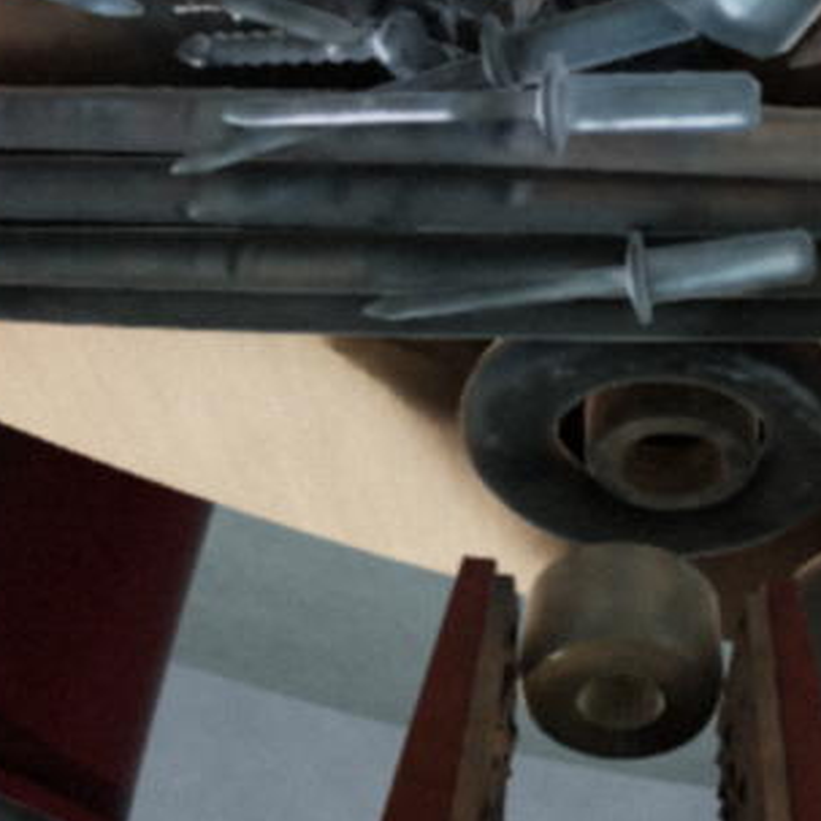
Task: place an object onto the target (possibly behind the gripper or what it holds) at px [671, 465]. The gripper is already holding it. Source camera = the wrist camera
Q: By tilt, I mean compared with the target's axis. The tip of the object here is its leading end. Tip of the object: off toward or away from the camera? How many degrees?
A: Away, 18°

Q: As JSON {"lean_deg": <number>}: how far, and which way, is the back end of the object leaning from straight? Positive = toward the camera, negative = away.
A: {"lean_deg": 18}

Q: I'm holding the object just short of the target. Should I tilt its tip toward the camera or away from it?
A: Toward the camera.

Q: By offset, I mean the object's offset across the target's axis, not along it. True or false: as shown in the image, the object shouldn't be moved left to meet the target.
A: True

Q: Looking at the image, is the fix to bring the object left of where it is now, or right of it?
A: The fix is to bring it right.

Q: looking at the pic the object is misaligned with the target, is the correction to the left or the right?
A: to the right

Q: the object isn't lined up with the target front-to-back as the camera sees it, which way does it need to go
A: forward, toward the camera
